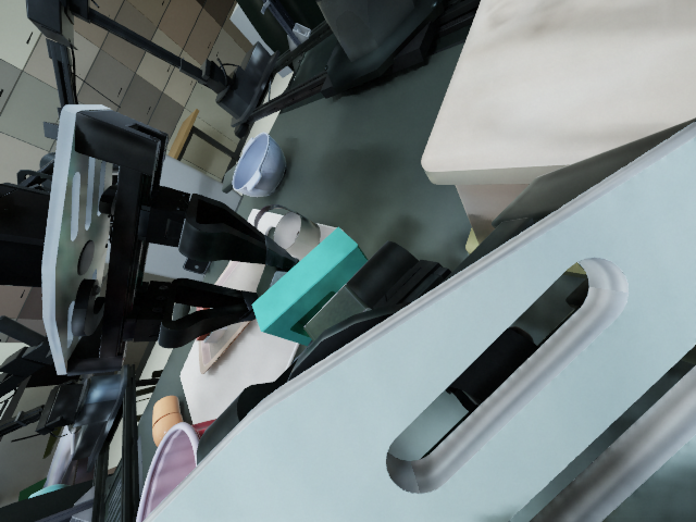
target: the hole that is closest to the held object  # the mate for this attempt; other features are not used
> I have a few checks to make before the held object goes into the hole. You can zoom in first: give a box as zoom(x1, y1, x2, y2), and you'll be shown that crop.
zoom(220, 190, 410, 380)
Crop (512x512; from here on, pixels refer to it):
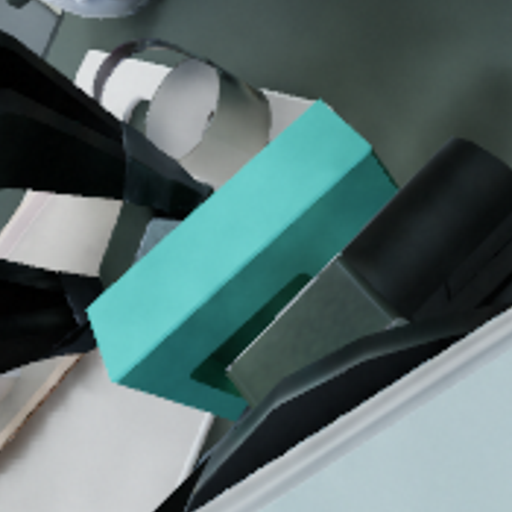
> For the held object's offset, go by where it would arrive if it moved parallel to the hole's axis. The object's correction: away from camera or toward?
Away from the camera.
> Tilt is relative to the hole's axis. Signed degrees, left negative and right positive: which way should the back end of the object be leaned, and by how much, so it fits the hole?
-6°
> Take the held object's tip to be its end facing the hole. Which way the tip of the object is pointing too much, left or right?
It points too much to the left.
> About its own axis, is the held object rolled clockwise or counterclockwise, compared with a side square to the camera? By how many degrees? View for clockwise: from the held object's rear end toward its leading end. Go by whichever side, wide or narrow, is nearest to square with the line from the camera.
12° counterclockwise
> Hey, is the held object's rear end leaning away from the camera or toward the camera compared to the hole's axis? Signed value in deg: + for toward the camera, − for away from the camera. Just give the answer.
-13
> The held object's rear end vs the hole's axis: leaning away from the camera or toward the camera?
away
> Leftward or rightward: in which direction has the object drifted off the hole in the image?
Rightward
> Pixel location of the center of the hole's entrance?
(283,345)
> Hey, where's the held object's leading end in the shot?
(307,316)
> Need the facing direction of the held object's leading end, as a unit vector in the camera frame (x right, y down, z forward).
[-0.65, -0.62, 0.43]
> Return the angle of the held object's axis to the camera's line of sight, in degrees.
71
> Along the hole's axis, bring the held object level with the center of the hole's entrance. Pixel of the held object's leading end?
(292,294)
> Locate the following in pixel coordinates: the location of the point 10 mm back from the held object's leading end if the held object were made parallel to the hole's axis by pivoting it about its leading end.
(328,346)
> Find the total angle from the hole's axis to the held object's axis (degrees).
14
